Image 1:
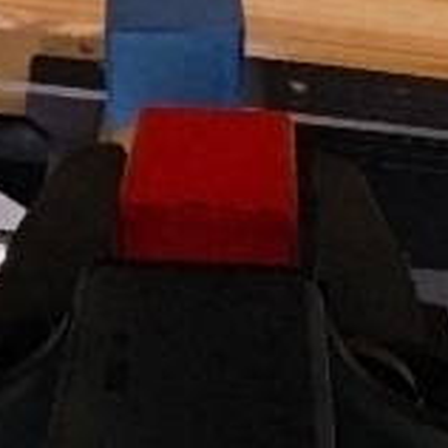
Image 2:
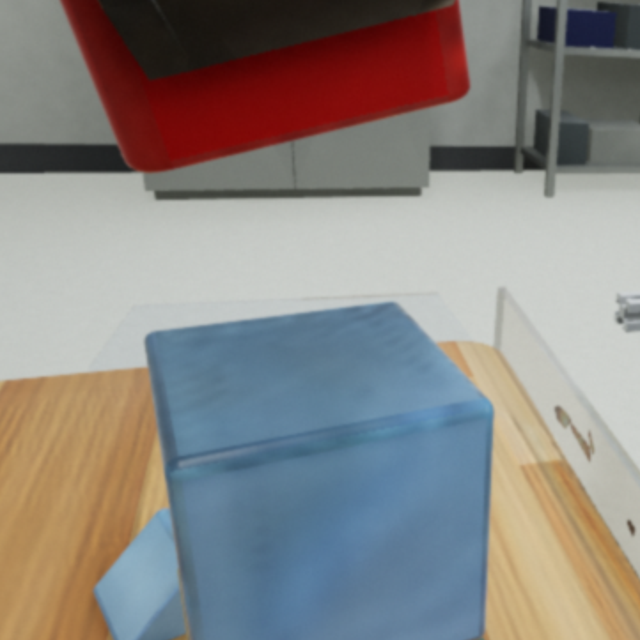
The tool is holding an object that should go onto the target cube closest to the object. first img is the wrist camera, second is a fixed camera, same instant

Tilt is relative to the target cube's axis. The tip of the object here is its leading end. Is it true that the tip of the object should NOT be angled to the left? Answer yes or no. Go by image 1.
no
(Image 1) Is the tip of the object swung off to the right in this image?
Yes.
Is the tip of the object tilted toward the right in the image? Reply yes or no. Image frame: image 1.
yes
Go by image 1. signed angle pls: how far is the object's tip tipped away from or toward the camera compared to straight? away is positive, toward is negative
+13°
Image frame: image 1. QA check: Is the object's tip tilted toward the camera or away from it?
The tip is tilted 13° away from the camera.
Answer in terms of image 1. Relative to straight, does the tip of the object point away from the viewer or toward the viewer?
away
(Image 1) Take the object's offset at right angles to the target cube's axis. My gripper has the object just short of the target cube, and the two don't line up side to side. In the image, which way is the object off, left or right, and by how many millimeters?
Right, 6.6 mm
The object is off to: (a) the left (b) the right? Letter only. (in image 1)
b
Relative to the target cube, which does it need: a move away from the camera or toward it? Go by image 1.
toward
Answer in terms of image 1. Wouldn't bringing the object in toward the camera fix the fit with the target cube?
Yes
